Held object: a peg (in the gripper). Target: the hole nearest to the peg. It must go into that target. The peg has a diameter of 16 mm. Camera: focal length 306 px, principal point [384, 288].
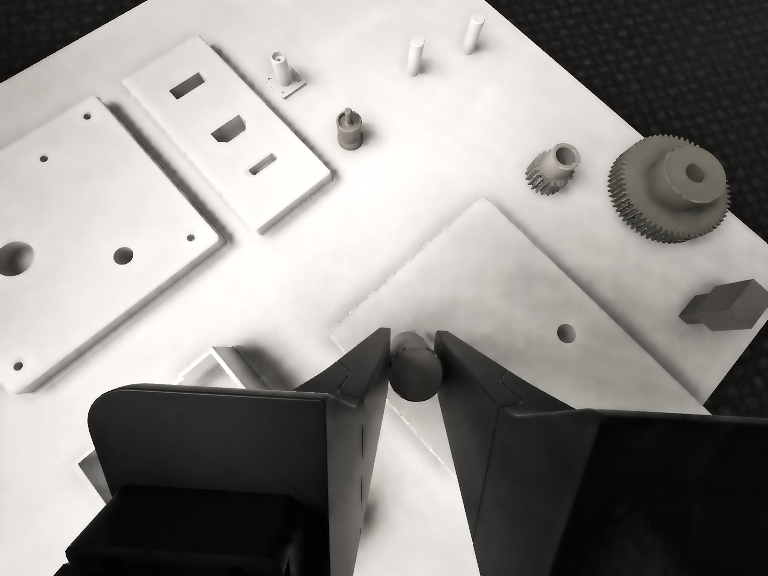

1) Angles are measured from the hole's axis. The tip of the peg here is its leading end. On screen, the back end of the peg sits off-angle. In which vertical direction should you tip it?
Up

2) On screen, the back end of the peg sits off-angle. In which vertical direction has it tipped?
Down

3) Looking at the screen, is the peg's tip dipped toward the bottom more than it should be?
No

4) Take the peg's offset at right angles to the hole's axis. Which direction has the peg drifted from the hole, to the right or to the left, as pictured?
It has drifted to the left.

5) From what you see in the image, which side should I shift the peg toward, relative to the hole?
The right

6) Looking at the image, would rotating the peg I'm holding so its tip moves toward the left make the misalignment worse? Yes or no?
No

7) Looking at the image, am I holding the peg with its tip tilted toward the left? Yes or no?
No

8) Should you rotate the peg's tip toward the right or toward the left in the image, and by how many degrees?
Toward the left, 5°
